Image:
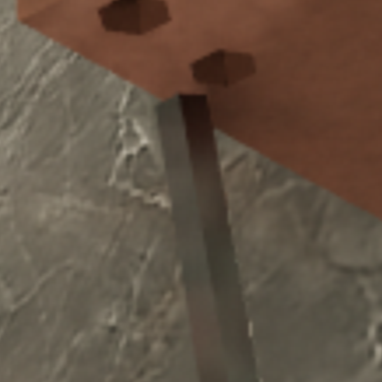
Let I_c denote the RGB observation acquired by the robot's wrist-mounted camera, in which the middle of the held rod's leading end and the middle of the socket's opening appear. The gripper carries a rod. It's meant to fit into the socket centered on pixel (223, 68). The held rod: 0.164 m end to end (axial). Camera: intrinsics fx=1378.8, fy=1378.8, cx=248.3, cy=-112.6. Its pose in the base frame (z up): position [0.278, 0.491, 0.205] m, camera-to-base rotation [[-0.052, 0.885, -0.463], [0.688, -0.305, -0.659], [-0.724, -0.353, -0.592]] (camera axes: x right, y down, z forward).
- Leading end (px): (182, 107)
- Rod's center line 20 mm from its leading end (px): (221, 328)
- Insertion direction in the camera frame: [-0.12, -0.79, 0.61]
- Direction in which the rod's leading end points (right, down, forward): [-0.18, -0.77, 0.62]
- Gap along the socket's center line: 2.2 mm
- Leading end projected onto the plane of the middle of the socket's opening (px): (180, 85)
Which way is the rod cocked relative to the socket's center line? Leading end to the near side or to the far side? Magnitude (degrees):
Far side, 1 degree
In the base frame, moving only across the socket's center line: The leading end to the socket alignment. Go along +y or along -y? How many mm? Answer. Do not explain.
+y, 4.1 mm
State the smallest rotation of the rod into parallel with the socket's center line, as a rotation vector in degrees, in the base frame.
[0, -2, -3]
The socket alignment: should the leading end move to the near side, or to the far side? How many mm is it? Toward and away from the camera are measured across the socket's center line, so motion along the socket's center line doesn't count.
Near side, 2.1 mm
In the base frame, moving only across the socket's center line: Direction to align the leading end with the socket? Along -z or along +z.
-z
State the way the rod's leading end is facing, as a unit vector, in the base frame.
[-0.95, -0.30, 0.04]
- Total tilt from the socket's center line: 4 degrees
